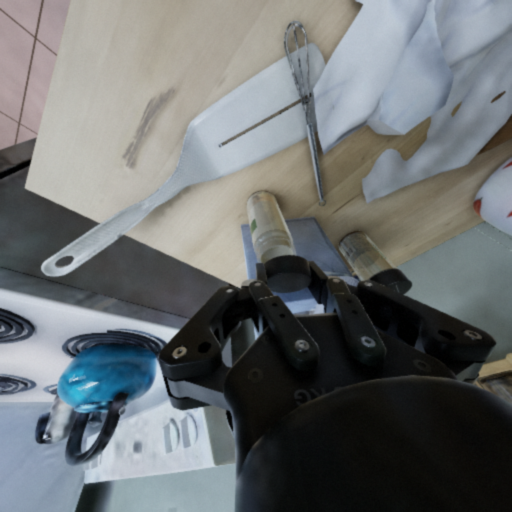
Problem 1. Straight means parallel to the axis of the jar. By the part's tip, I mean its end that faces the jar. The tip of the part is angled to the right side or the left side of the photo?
It is angled to the right side.
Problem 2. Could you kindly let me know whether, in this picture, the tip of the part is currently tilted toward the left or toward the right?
The tip is tilted toward the right.
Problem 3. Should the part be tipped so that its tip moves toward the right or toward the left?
Its tip should move toward the left.
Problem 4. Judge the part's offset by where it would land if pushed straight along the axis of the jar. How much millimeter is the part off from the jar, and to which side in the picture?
4.5 mm to the right
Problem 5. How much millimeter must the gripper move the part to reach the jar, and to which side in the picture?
4.5 mm to the left
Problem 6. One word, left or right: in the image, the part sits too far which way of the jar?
right
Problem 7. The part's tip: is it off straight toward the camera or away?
Toward, by 9°.
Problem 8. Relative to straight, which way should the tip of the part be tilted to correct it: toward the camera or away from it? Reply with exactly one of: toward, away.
away
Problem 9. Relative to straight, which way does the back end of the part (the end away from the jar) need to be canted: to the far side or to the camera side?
Camera side
